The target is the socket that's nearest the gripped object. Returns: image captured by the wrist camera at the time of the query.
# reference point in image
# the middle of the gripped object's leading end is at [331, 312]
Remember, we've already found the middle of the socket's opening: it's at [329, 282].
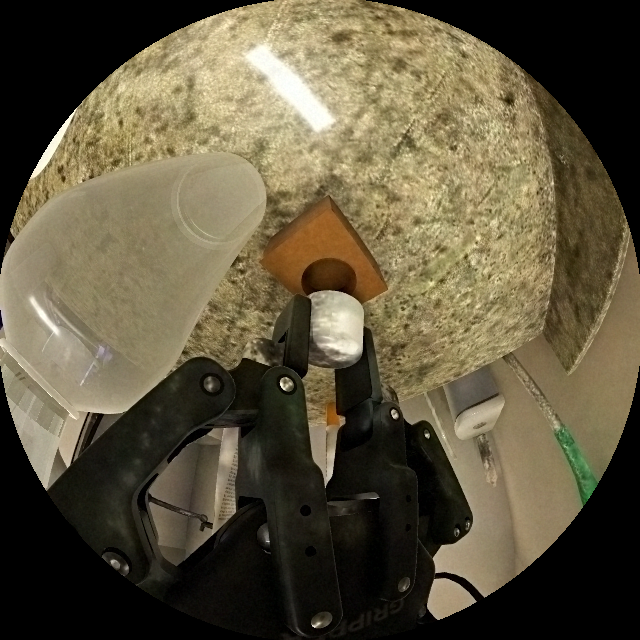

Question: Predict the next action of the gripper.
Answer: Tilt the gripped object's rear end 9 degrees right and 12 degrees to the near side, pivoting on its leading end. Move the gripped object 4 mm to the far side. Then slide it straight in.

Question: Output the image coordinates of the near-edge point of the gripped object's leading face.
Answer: [329, 290]

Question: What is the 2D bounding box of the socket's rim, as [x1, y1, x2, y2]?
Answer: [301, 257, 356, 304]

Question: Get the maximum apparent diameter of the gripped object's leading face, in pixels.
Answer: 63 px

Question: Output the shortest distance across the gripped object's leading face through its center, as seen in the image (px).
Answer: 39 px

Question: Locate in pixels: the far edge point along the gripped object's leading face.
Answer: [333, 329]

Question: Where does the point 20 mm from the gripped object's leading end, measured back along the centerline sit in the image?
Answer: [326, 351]

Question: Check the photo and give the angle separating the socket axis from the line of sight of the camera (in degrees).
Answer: 33 degrees

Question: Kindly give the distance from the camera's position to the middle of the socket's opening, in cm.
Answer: 12.6 cm

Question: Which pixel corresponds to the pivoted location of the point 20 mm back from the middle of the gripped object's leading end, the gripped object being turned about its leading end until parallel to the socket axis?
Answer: [333, 346]

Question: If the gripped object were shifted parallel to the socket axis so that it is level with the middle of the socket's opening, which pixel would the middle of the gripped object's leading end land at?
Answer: [329, 276]
